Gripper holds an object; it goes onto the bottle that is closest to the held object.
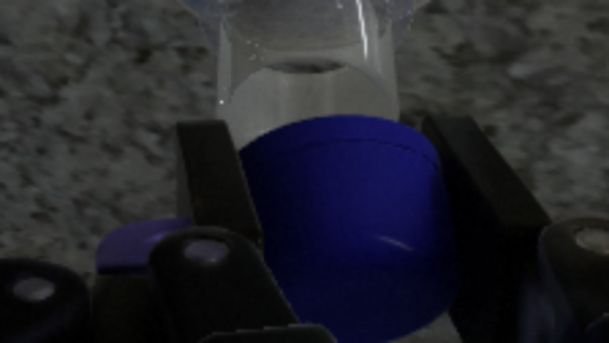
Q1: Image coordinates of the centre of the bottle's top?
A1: x=306, y=114
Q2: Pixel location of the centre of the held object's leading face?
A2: x=329, y=177
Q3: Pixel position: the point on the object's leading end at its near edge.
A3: x=329, y=114
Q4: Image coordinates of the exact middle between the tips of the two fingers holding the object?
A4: x=318, y=183
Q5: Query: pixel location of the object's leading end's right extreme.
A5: x=439, y=165
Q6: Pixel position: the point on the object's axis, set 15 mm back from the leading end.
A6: x=345, y=275
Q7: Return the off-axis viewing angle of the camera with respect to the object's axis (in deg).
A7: 58.1 degrees
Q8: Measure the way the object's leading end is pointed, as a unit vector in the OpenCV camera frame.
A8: [-0.03, -0.77, 0.64]
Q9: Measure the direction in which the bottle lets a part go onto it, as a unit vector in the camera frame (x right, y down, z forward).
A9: [0.09, -0.69, 0.72]
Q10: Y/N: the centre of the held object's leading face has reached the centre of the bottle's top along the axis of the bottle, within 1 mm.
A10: No
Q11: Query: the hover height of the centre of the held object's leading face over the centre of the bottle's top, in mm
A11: 7.2 mm
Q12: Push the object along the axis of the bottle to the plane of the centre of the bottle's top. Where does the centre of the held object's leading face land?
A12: x=327, y=137
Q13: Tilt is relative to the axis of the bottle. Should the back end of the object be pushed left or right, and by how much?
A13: Left, 5.8°
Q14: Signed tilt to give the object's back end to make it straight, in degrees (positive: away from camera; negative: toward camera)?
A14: -7.4°
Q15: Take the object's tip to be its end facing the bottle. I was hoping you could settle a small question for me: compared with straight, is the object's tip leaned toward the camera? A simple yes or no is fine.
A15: Yes
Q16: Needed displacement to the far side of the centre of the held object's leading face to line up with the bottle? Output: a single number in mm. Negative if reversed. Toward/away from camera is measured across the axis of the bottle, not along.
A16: -4.9
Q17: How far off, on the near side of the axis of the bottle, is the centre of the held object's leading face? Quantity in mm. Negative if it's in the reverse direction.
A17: -4.9
